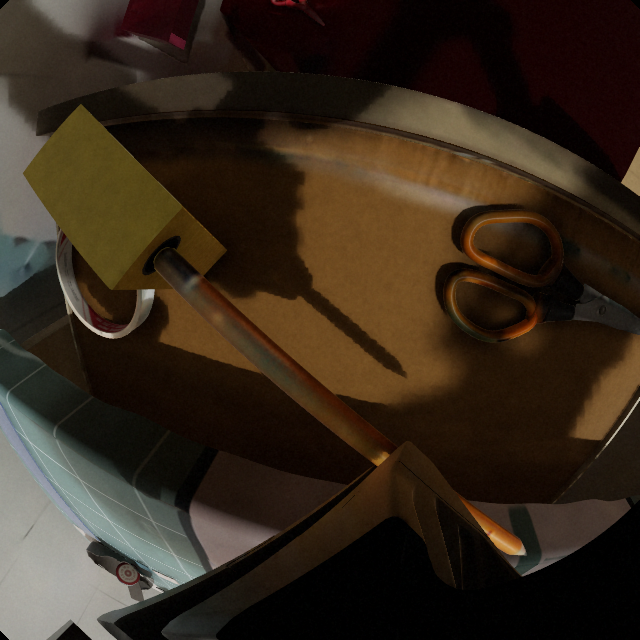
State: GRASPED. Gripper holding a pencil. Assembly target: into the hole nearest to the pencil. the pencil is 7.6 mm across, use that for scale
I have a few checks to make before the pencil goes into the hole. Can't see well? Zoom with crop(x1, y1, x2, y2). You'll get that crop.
crop(80, 160, 220, 300)
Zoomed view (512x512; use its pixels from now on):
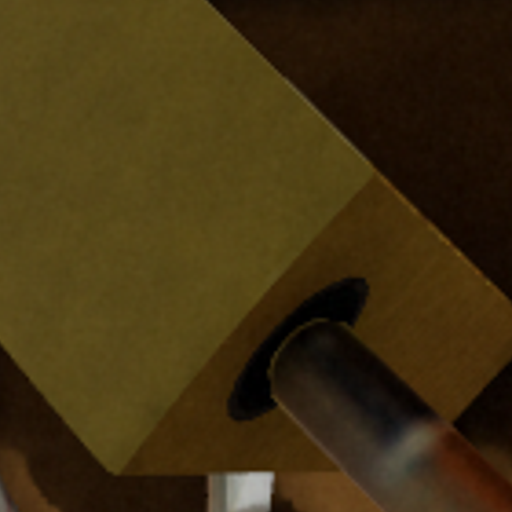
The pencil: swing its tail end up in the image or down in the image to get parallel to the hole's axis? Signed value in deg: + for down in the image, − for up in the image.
0.6
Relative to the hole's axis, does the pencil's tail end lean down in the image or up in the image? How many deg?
up, 0.6°
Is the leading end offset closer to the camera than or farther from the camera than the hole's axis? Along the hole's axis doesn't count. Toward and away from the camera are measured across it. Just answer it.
closer
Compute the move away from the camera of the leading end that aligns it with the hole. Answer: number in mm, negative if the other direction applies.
4.8
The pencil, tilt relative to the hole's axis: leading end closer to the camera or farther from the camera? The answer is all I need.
farther
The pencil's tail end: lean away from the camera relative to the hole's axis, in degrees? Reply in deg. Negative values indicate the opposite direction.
-9.0
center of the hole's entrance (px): (299, 350)
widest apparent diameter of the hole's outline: 168 px
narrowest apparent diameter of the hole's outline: 52 px
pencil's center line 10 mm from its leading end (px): (385, 436)
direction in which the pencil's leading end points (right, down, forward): [-0.75, -0.67, -0.04]
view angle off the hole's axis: 71.3°
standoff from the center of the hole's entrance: 1.5 mm
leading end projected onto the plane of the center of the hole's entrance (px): (284, 335)
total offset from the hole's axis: 4.8 mm
